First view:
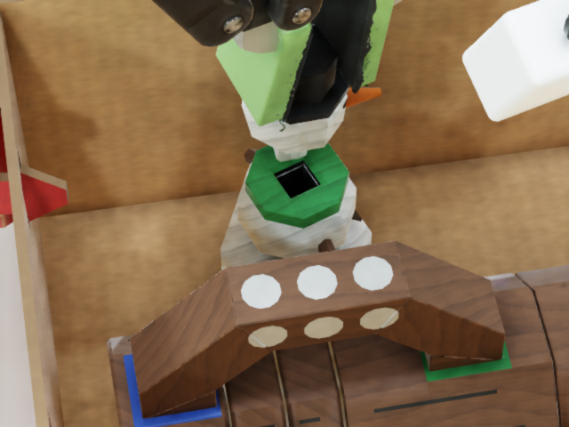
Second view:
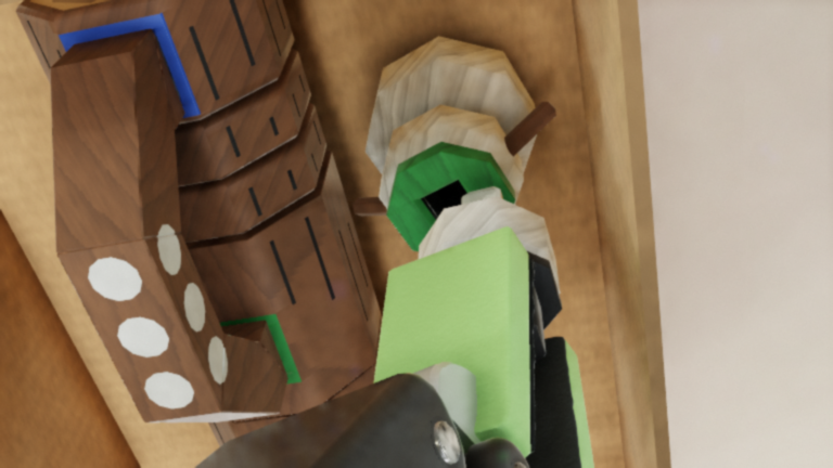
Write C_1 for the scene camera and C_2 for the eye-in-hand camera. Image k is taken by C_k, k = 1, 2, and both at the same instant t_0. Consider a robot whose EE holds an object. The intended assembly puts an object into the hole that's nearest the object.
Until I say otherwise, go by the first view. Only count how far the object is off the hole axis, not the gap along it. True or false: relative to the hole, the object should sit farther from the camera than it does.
False

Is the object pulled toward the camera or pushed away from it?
pushed

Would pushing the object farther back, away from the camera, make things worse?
Yes

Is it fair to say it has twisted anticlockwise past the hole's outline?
No

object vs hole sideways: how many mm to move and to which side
3 mm, right

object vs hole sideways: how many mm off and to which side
3 mm, left

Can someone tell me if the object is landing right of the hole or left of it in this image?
It's landing left of it.

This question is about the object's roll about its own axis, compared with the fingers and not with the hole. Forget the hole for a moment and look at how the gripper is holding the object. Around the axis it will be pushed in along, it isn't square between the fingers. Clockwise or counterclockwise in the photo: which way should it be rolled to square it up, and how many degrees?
counterclockwise, 13.7 degrees

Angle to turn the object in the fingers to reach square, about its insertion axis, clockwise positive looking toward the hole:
-13.7°

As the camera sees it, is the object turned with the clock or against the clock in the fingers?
with

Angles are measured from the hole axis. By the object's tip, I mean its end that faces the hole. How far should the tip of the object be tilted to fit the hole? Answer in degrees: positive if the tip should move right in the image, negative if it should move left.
+4.5°

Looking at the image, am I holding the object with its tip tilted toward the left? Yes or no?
Yes

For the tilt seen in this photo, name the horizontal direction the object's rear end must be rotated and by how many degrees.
Left, 4.5°
